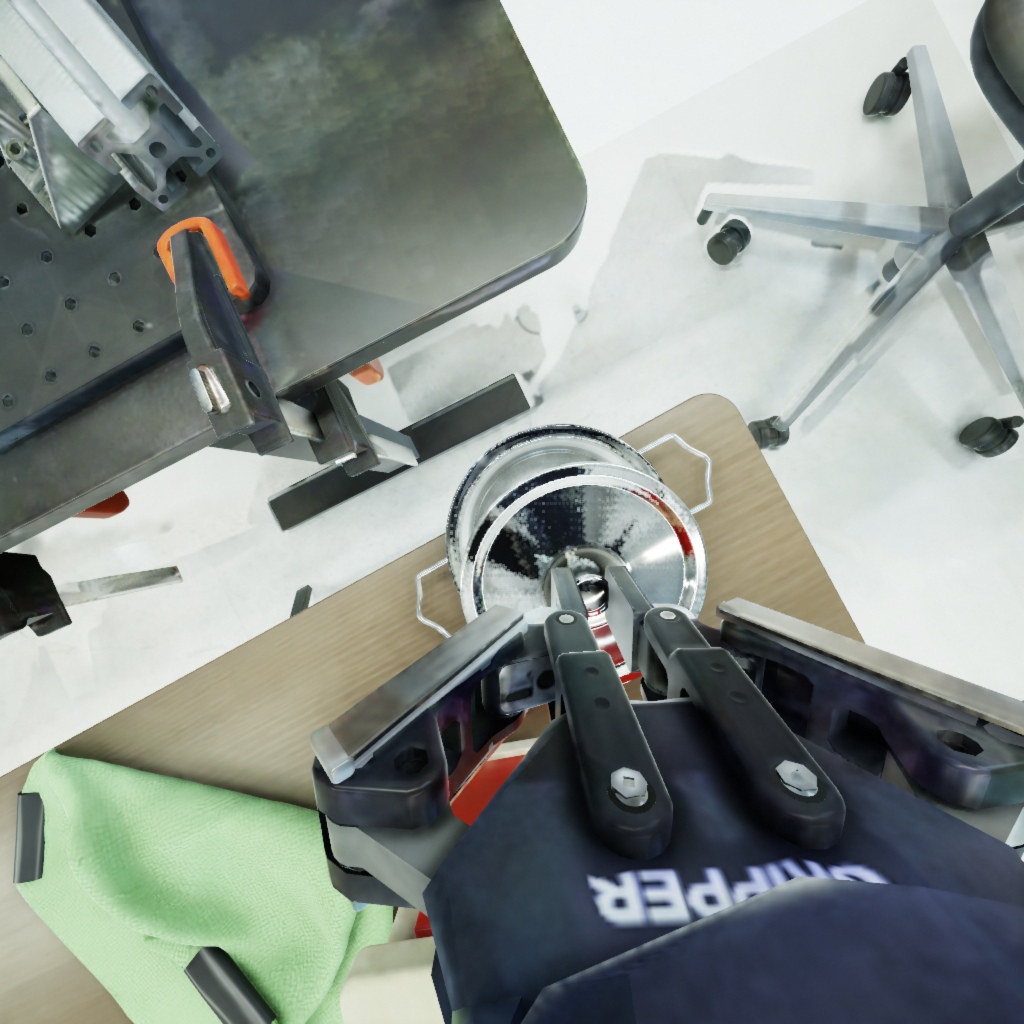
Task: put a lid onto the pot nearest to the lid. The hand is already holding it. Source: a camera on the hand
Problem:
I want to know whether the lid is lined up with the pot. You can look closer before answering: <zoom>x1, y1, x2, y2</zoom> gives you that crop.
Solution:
<zoom>220, 360, 780, 920</zoom>
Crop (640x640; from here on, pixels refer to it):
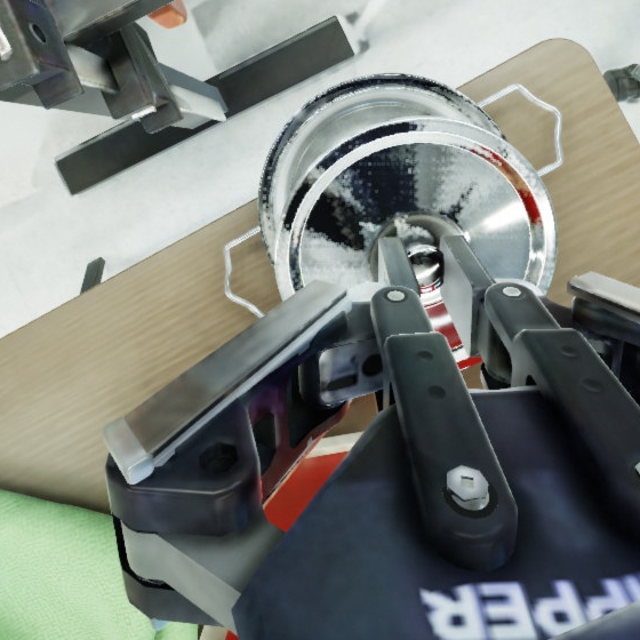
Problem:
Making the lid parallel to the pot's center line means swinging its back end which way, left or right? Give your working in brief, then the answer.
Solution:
Leading end at x=415, y=255
10 mm back along its center line: x=421, y=268
If it were straight, that would be at x=418, y=261
The difference has a component of 2.9 px right
At about 3.1 px/mm, that's 2.9 / 3.1 = 0.9 mm
Its back end leans asin(0.9 / 10) = 5° that way, so its leading end points left
Final answer: Left
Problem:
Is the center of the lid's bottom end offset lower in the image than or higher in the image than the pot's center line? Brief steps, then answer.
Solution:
Leading end at x=415, y=255, pot at x=389, y=206
Gap along the axis ≈ 14.8 mm
Pushed straight on, it lands at x=411, y=247
Its miss has a component of 41.0 px down in the image
Scale that way ≈ 2.66 px/mm
Offset = 41.0 / 2.66 = 15.4 mm
Final answer: Lower
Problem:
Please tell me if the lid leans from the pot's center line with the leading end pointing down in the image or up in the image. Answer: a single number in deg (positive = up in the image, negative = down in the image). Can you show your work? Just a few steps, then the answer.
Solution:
Leading end at x=415, y=255
10 mm back along its center line: x=421, y=268
If it were straight, that would be at x=418, y=261
The difference has a component of 7.3 px down in the image
At about 3.05 px/mm, that's 7.3 / 3.05 = 2.4 mm
Its back end leans asin(2.4 / 10) = 14° that way, so its leading end points up in the image
Final answer: +14
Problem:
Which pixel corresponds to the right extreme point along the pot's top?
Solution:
x=526, y=207
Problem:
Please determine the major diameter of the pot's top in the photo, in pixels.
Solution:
269 px
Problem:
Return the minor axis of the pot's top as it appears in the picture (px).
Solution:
265 px
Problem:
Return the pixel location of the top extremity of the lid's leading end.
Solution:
x=423, y=115
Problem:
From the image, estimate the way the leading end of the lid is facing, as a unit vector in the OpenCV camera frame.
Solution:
[-0.04, -0.27, 0.96]
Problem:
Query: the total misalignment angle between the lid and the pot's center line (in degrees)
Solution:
15 degrees
